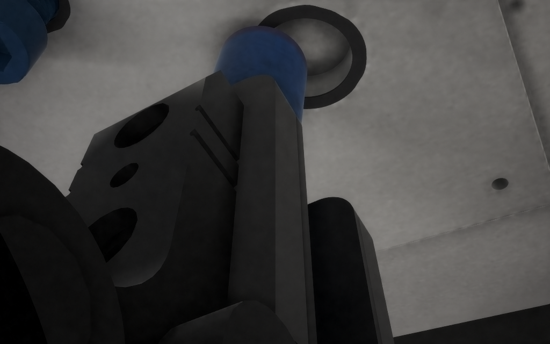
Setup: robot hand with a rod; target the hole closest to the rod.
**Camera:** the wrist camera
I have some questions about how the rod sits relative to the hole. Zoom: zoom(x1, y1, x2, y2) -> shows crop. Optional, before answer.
zoom(180, 0, 430, 250)
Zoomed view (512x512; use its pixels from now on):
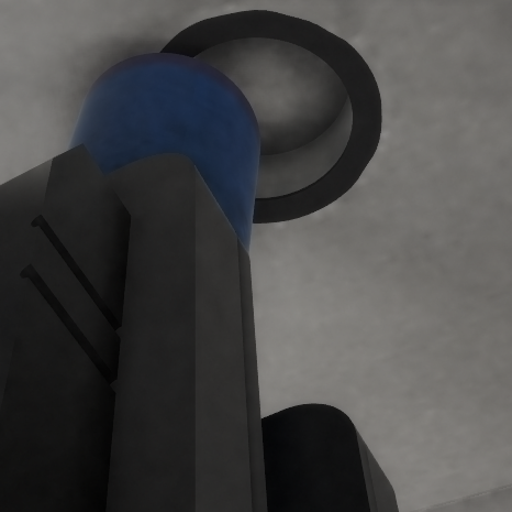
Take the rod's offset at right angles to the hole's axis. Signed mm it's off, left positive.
7.4 mm
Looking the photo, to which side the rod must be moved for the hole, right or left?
Right
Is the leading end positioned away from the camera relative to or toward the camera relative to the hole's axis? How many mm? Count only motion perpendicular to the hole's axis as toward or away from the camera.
Toward, 0.4 mm
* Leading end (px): (170, 134)
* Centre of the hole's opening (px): (256, 122)
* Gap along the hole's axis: 4.8 mm
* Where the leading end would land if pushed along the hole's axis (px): (175, 107)
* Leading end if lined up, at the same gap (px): (253, 150)
